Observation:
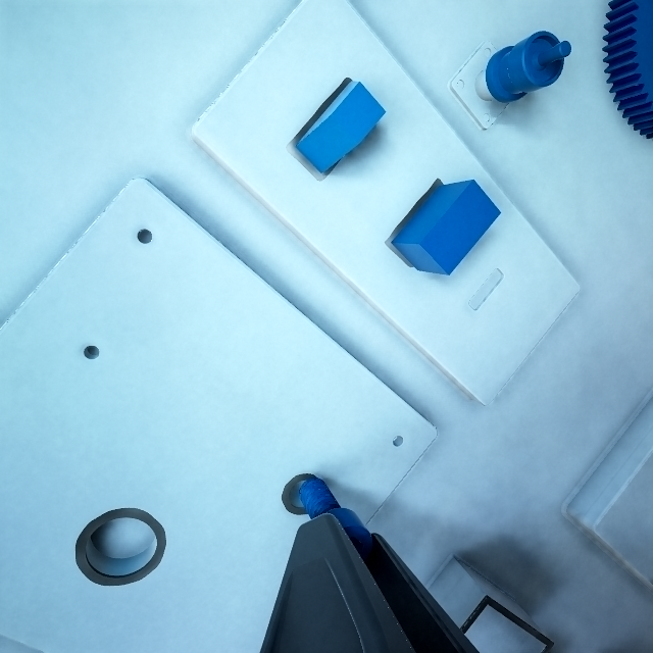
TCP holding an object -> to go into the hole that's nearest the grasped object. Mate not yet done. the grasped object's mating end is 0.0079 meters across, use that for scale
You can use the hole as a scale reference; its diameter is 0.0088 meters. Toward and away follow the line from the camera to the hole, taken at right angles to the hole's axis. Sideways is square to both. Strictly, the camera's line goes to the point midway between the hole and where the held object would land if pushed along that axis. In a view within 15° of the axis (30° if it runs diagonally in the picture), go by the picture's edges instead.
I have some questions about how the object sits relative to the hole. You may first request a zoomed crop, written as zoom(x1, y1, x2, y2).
zoom(240, 430, 350, 540)
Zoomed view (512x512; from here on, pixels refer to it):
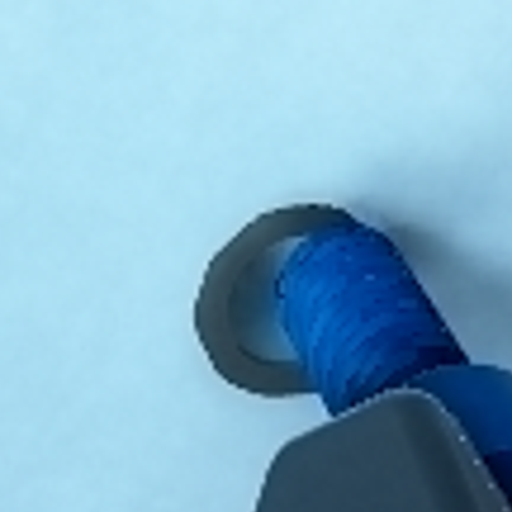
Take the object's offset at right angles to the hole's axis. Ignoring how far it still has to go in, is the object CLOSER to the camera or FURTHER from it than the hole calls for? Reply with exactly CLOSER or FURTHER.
CLOSER
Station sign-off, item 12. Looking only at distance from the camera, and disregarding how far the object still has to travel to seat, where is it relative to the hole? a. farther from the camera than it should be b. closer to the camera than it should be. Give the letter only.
b
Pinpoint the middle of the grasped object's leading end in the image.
(336, 280)
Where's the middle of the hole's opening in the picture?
(296, 302)
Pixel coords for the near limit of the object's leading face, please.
(309, 228)
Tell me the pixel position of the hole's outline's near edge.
(266, 246)
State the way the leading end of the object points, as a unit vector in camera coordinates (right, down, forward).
[-0.32, -0.17, 0.93]
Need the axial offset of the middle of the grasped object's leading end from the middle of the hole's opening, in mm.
4.8
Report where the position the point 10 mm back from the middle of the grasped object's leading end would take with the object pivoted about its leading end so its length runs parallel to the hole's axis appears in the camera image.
(385, 371)
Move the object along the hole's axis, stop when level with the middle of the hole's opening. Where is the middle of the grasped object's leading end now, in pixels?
(315, 241)
